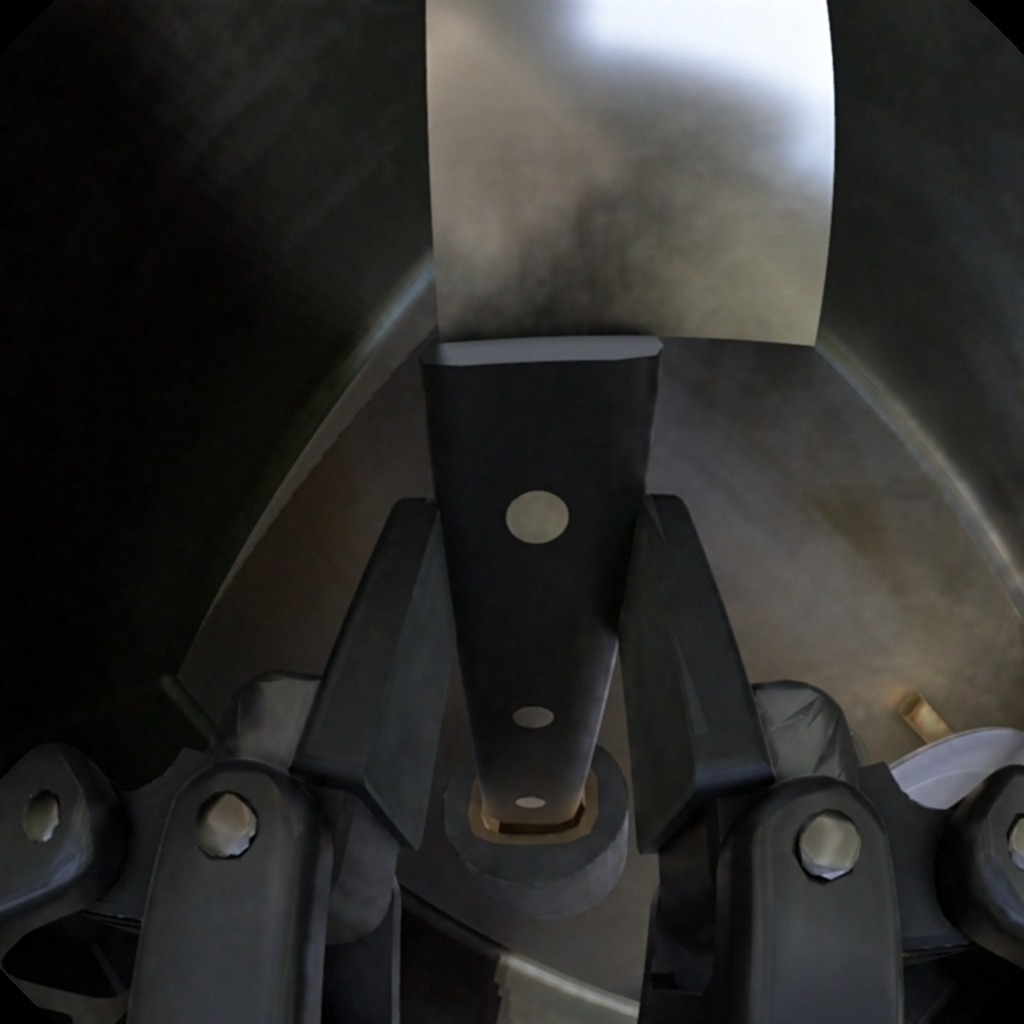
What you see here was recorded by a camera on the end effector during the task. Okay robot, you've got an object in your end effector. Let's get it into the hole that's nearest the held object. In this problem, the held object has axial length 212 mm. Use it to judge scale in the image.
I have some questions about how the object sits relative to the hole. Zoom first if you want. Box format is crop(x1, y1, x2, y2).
crop(320, 560, 670, 910)
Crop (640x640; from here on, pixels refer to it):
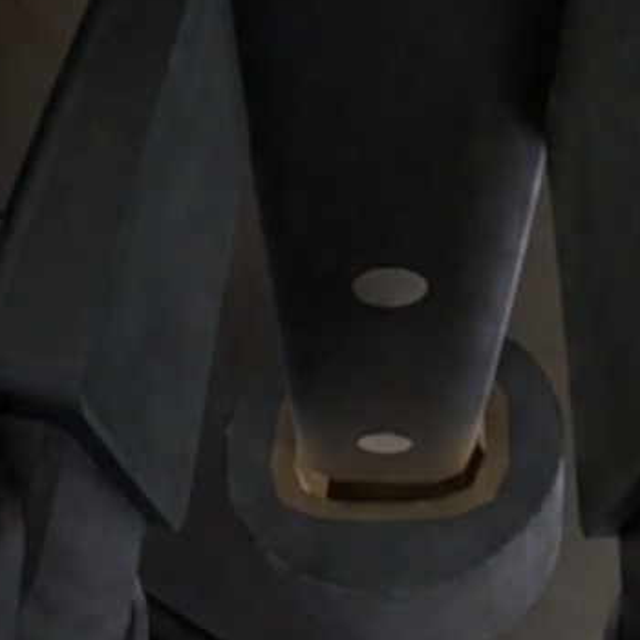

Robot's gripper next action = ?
Swing the object's rear end 6.6° left and 8.0° to the far side, pivoting on its leading end. Then push it straight in.
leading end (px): [387, 423]
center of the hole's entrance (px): [389, 437]
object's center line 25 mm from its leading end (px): [387, 351]
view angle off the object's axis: 22.5°
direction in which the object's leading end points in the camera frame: [0.03, 0.83, 0.55]
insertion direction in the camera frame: [0.17, 0.87, 0.45]
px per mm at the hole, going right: 6.4
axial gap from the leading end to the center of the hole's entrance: 4.2 mm
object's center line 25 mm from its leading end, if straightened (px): [359, 336]
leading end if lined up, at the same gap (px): [385, 425]
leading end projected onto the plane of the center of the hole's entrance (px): [391, 435]
